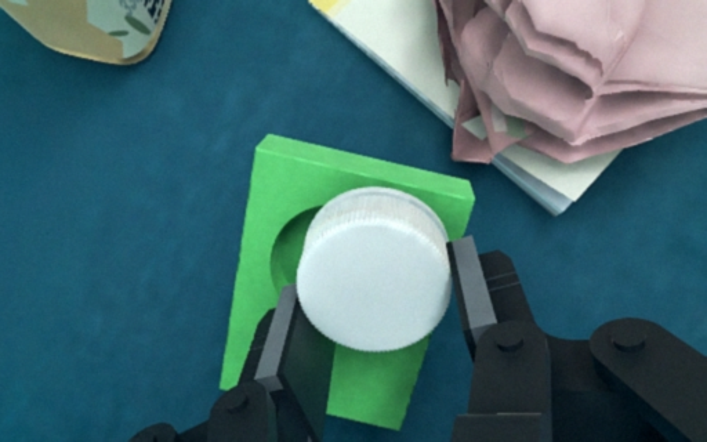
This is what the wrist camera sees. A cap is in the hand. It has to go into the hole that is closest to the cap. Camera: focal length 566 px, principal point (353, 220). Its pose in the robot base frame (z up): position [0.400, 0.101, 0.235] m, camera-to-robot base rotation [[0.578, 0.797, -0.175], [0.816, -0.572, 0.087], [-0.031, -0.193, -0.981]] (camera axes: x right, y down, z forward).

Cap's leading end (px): (376, 254)
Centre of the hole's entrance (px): (339, 270)
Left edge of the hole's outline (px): (269, 257)
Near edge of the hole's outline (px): (350, 204)
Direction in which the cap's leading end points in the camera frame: [0.08, -0.42, 0.91]
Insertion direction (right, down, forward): [0.09, -0.38, 0.92]
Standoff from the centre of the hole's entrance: 5.6 mm
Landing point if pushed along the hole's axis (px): (377, 245)

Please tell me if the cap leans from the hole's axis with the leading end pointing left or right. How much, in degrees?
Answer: Left, 1 deg

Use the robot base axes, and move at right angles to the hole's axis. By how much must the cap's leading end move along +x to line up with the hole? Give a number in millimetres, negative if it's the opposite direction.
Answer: -1.0

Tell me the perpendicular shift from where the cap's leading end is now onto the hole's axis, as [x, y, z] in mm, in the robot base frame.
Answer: [-1.0, -12.2, -4.9]

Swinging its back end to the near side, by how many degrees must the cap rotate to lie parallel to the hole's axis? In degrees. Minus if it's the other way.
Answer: 2

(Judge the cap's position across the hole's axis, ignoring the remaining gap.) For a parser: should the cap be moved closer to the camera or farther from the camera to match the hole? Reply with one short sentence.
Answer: It should be moved farther from the camera.

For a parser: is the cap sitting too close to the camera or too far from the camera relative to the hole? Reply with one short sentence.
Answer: It is too close to the camera.

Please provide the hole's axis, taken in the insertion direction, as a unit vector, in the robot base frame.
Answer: [-0.41, 0.37, -0.83]

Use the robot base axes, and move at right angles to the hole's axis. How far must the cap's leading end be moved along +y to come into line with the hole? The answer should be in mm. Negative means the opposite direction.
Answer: -12.2
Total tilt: 2 deg
